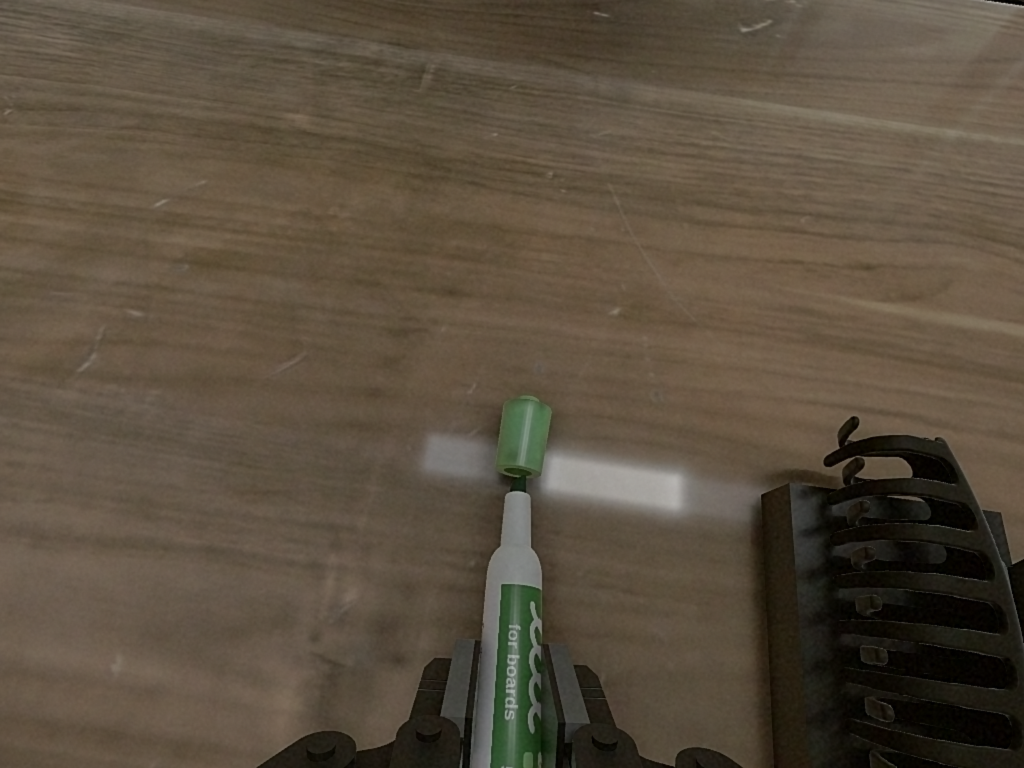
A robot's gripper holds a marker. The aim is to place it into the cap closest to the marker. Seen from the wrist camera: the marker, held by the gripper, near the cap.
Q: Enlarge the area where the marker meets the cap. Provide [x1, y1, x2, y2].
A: [460, 410, 610, 560]
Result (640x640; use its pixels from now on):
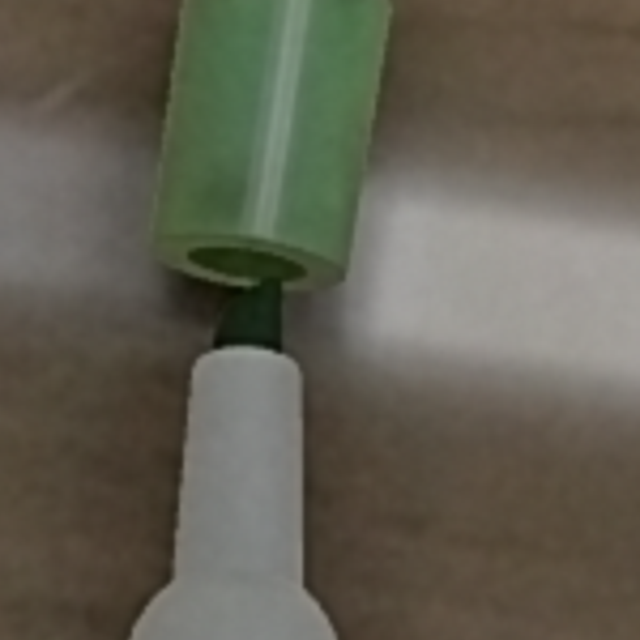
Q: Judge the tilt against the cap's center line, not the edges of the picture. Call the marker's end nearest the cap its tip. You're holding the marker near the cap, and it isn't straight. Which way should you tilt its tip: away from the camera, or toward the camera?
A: toward
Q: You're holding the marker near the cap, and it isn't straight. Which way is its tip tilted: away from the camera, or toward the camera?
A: away
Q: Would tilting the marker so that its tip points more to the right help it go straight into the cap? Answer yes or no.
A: yes
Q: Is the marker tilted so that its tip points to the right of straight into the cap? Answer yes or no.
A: no
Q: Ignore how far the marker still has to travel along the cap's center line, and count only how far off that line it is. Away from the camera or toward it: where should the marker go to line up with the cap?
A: Away from it
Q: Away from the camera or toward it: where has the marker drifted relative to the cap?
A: Toward it
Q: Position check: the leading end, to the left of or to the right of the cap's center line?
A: right
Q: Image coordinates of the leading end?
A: [261, 279]
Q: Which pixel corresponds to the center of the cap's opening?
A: [247, 264]
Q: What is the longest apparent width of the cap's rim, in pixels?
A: 121 px
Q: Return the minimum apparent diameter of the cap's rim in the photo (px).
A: 29 px
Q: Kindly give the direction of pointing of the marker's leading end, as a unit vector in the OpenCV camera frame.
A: [0.05, -0.85, 0.53]
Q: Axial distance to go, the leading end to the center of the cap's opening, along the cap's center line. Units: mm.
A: 2.3 mm
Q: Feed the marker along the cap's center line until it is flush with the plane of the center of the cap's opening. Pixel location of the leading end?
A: [266, 250]
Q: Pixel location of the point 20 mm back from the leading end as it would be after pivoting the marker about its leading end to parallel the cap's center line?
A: [221, 550]
